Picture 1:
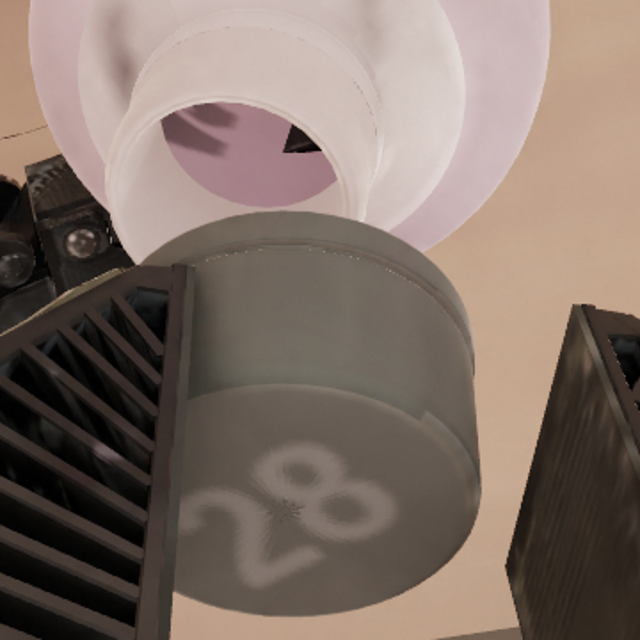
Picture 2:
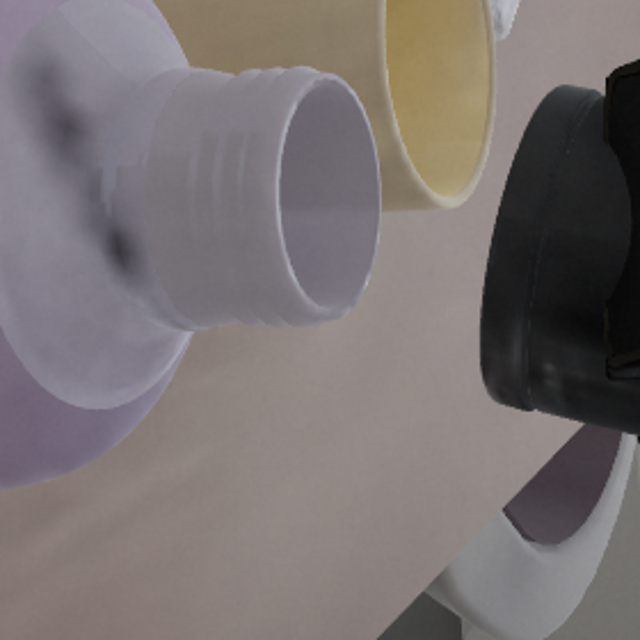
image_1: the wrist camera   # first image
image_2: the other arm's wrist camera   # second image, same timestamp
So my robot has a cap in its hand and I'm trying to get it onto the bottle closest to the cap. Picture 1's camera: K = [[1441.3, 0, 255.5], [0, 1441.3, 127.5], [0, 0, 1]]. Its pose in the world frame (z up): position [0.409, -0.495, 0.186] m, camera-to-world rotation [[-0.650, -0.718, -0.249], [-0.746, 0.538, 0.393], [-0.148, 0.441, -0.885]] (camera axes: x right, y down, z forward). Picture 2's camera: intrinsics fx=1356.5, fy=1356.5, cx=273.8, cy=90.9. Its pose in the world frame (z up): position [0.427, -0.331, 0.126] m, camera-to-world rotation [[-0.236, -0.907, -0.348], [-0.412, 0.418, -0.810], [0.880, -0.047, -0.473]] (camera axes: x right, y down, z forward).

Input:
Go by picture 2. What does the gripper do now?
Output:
Swing the cap's tail end 12 degrees up in the image and 4 degrees towards the camera, pivoting on its leading end. Move the cap 4 mm up in the image and 7 mm towards the camera. Then push it straight on.

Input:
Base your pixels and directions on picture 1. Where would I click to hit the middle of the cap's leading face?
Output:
(288, 343)

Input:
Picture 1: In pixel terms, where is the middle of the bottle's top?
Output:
(229, 205)

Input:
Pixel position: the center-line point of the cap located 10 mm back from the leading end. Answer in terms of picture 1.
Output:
(286, 436)

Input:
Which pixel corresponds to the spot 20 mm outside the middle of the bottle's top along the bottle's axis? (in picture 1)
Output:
(190, 324)

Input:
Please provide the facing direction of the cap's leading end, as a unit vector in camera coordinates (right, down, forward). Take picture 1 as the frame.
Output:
[0.03, -0.61, 0.79]

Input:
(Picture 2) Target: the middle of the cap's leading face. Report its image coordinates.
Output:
(530, 242)

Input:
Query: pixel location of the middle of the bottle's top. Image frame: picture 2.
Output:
(332, 195)

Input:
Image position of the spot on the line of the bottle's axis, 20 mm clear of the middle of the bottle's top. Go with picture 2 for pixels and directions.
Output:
(532, 193)

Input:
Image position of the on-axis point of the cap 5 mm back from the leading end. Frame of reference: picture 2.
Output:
(582, 253)

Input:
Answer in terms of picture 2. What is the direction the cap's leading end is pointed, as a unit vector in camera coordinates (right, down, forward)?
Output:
[-0.89, -0.18, 0.42]

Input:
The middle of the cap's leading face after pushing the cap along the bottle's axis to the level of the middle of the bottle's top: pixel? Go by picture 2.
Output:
(363, 241)

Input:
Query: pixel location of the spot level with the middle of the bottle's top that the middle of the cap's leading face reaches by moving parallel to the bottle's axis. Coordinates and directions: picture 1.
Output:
(311, 238)

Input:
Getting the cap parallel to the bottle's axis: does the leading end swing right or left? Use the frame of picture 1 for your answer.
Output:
Right

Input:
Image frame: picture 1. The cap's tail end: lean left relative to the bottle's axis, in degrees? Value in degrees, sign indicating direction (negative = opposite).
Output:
-9
